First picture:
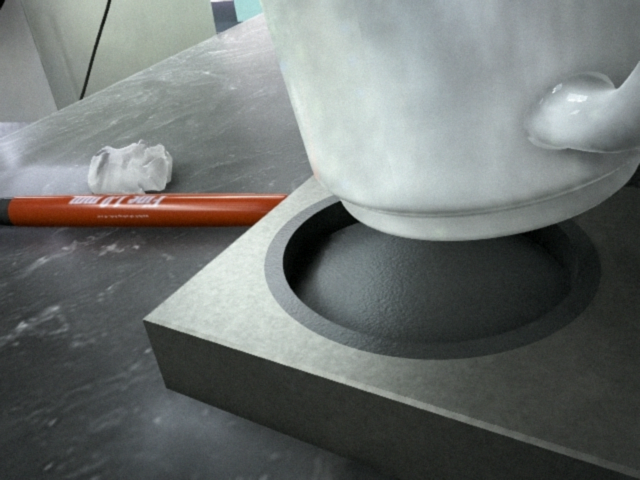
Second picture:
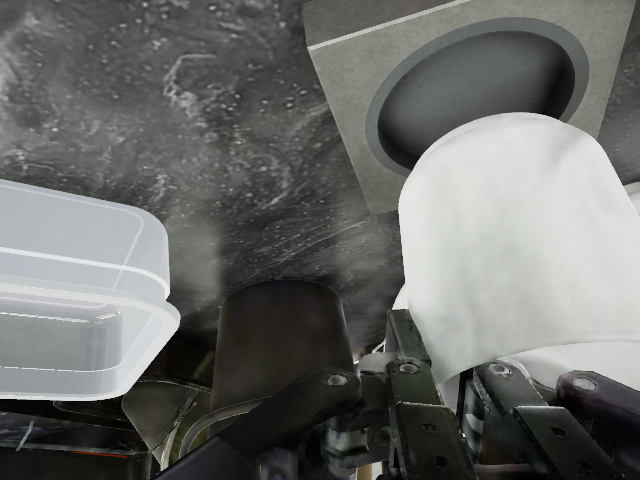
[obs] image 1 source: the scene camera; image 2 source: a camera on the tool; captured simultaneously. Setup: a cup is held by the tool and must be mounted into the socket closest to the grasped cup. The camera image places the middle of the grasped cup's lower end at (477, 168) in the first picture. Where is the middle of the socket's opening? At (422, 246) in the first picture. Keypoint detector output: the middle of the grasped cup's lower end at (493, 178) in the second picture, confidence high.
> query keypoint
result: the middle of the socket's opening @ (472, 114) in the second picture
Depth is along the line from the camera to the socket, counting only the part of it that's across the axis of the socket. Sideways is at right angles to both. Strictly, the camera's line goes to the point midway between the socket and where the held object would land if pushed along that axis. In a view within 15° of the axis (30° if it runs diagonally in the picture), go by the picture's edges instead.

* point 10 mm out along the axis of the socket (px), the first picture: (422, 214)
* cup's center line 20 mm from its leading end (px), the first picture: (467, 87)
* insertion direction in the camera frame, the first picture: [0.10, 0.85, 0.51]
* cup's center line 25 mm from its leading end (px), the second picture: (507, 227)
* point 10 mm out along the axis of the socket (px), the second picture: (479, 133)
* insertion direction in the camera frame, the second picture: [-0.09, -0.85, 0.51]
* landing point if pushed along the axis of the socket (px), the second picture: (478, 134)
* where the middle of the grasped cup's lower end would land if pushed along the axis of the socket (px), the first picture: (472, 251)
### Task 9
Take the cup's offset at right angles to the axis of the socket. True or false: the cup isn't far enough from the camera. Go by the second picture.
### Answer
False
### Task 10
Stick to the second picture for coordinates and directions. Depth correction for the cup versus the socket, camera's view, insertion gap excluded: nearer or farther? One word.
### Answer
nearer
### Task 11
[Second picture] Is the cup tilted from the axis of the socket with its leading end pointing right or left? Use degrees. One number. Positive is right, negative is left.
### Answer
2
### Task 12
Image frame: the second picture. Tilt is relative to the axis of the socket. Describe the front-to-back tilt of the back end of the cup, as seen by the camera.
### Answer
Leaning toward the camera
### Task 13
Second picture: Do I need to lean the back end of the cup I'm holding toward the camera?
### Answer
No.
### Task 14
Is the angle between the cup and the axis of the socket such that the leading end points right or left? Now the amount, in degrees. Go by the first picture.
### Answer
9° right
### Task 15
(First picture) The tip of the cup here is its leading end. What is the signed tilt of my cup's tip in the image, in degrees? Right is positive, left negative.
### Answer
9°
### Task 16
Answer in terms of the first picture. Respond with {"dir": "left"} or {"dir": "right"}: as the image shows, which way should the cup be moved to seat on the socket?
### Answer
{"dir": "left"}
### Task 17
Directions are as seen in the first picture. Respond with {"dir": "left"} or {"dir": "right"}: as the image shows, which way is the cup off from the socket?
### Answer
{"dir": "right"}
